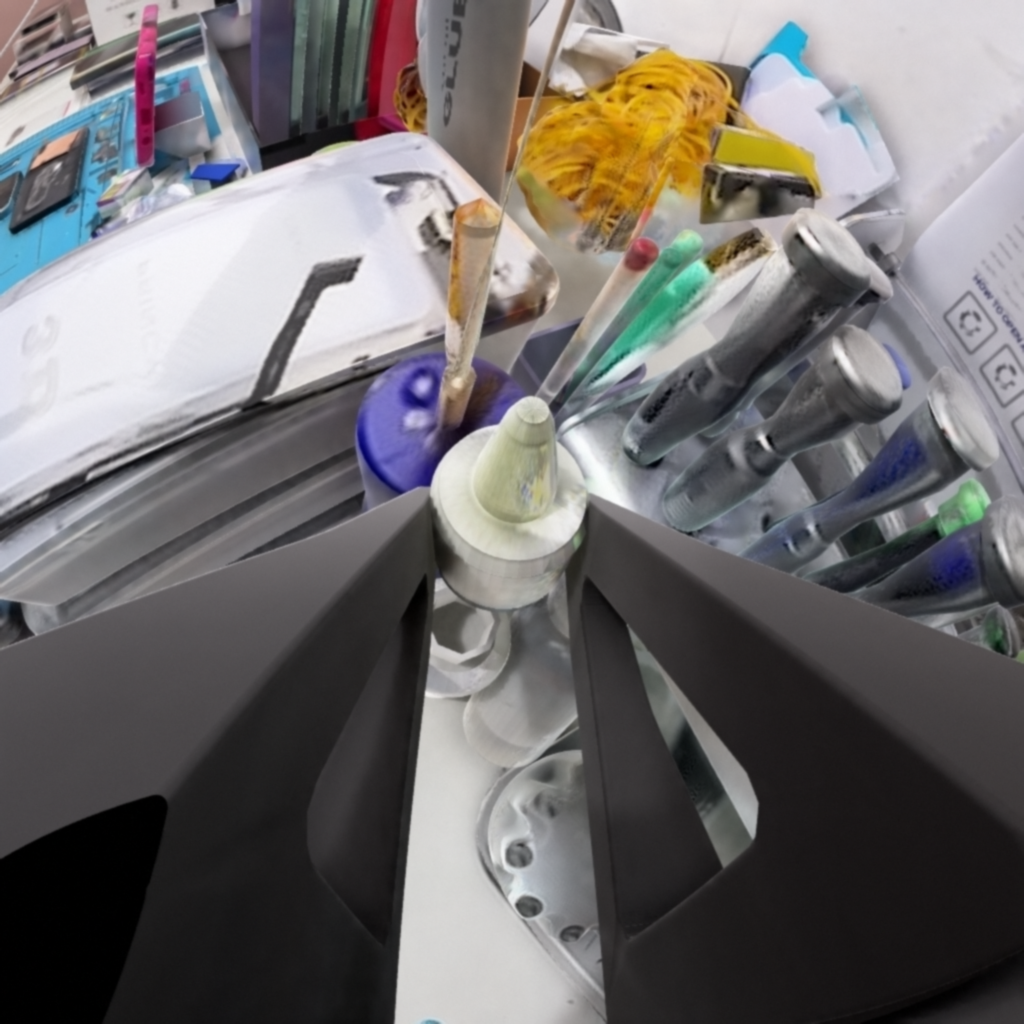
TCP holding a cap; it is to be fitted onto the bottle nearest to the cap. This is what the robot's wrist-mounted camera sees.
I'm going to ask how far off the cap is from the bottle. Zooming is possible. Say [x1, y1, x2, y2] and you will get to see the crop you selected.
[290, 370, 710, 790]
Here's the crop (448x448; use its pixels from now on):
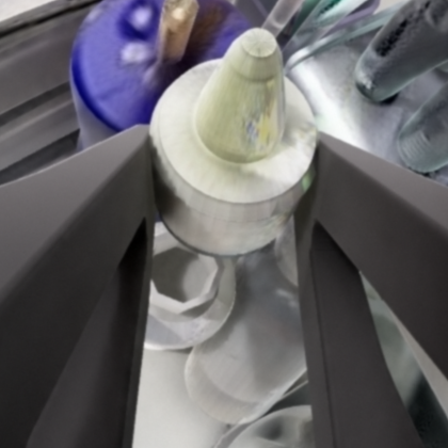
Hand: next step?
Swing the cap's upper end 4.8° right and 6.7° toward the bottom of the picture, pivoting on its lower end. Shift the cap 3.4 mm left and 8.2 mm toward the bottom of the picture. Then push it straight on.
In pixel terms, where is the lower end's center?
(222,190)
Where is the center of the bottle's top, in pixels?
(182,267)
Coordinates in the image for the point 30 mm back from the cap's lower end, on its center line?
(241,88)
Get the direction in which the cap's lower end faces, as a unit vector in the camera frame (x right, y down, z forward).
[-0.09, 0.44, 0.89]
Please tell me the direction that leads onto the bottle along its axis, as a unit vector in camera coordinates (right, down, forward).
[-0.18, 0.33, 0.93]
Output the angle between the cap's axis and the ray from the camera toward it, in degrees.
22.6°
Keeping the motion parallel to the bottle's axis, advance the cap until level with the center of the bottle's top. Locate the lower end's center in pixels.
(198,230)
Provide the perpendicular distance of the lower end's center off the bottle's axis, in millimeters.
8.9 mm
